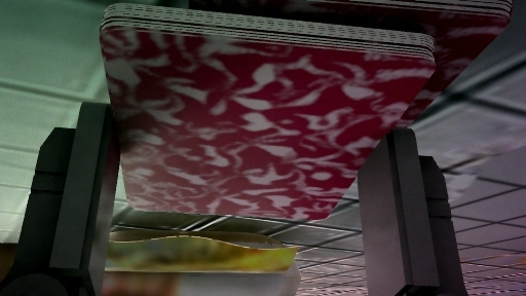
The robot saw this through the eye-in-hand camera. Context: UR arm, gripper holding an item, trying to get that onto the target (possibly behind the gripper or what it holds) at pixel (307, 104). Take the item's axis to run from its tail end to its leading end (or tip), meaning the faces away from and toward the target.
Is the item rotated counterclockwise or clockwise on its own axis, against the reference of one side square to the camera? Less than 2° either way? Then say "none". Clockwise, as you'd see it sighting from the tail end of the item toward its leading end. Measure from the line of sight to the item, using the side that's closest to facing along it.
Clockwise

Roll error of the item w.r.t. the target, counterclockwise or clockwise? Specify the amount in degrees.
Clockwise, 1°

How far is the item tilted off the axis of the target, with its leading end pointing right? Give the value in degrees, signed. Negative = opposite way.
0

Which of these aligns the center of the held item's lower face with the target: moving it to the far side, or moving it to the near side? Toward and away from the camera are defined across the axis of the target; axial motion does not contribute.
Far side

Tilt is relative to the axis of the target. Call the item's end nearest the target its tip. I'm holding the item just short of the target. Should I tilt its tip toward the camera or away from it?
Toward the camera.

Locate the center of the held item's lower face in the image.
(245, 134)

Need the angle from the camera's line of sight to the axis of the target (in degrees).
67°

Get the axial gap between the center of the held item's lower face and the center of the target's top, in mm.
8.2 mm

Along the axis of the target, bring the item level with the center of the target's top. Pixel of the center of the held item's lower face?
(246, 102)
